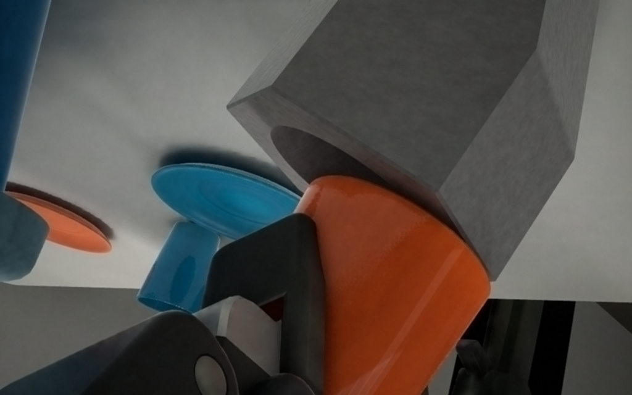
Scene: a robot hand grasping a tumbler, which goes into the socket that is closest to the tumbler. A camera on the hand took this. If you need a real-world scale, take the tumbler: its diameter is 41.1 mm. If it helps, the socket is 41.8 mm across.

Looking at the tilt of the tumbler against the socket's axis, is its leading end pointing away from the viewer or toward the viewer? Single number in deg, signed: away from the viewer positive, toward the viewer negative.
10
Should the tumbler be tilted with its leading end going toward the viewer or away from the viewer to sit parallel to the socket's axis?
Toward
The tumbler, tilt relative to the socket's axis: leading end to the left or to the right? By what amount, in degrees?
1° left
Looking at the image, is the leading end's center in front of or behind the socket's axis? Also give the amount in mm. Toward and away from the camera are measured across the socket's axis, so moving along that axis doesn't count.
3.7 mm in front
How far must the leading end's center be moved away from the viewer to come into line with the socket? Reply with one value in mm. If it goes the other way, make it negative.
3.7
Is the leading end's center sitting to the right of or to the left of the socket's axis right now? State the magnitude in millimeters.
13.1 mm right
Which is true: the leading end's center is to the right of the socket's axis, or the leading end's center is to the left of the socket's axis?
Right
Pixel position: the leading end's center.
(395, 243)
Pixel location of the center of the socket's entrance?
(352, 191)
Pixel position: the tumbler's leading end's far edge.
(372, 269)
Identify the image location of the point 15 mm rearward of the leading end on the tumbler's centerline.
(355, 305)
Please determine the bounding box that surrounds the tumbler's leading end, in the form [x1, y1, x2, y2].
[308, 174, 490, 305]
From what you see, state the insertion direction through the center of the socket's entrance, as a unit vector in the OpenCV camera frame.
[0.58, -0.79, 0.20]
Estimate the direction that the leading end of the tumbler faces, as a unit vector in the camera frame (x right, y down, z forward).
[0.54, -0.76, 0.37]
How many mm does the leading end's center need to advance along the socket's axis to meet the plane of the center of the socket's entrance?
4.6 mm
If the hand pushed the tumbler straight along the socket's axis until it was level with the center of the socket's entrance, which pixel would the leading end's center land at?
(407, 224)
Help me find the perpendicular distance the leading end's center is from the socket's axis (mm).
13.6
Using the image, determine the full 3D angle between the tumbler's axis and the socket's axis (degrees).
10
